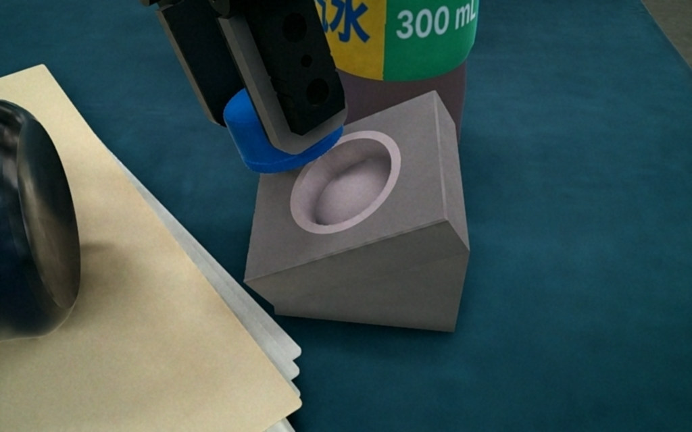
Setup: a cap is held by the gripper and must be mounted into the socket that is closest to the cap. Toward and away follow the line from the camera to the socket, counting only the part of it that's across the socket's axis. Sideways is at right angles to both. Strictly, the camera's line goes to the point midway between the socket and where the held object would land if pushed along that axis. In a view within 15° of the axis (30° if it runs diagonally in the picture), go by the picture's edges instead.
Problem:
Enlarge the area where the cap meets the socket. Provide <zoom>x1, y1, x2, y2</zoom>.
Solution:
<zoom>210, 0, 470, 260</zoom>
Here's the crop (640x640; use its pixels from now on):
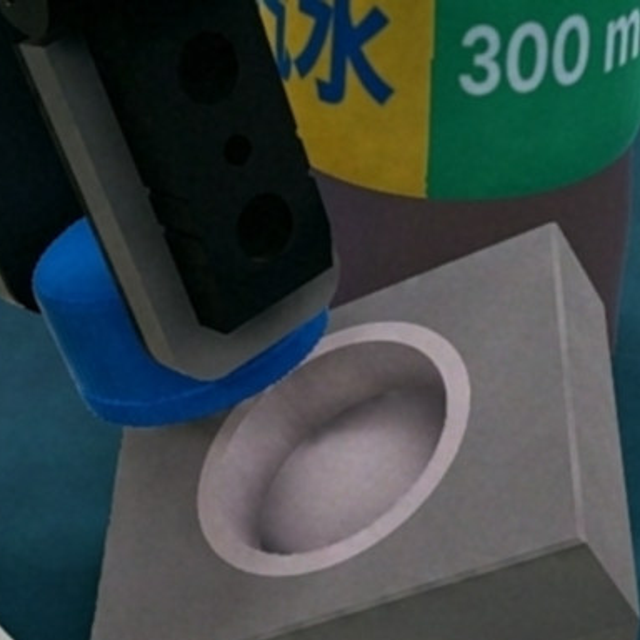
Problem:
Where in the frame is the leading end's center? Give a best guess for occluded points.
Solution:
[205, 351]
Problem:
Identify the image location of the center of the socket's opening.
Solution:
[328, 443]
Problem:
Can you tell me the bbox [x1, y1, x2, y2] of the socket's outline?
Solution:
[218, 340, 447, 554]
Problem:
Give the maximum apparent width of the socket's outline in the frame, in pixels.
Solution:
264
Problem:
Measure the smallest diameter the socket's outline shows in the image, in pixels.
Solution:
169
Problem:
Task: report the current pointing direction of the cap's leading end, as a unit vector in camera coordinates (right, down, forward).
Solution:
[0.31, 0.77, 0.56]
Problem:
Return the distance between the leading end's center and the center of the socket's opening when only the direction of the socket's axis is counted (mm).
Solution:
15.0
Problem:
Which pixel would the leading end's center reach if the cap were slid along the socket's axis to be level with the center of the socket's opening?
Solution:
[271, 426]
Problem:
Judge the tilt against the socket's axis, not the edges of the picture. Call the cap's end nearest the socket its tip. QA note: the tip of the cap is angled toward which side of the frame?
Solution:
Left
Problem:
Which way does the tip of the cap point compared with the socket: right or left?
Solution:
Left
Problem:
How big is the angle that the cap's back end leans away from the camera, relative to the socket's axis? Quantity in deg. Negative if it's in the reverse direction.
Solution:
7
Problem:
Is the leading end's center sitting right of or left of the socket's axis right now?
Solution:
left
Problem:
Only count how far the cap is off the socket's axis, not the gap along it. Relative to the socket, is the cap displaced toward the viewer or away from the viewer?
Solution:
Away from the viewer
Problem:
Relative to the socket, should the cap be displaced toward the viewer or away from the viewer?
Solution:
Toward the viewer
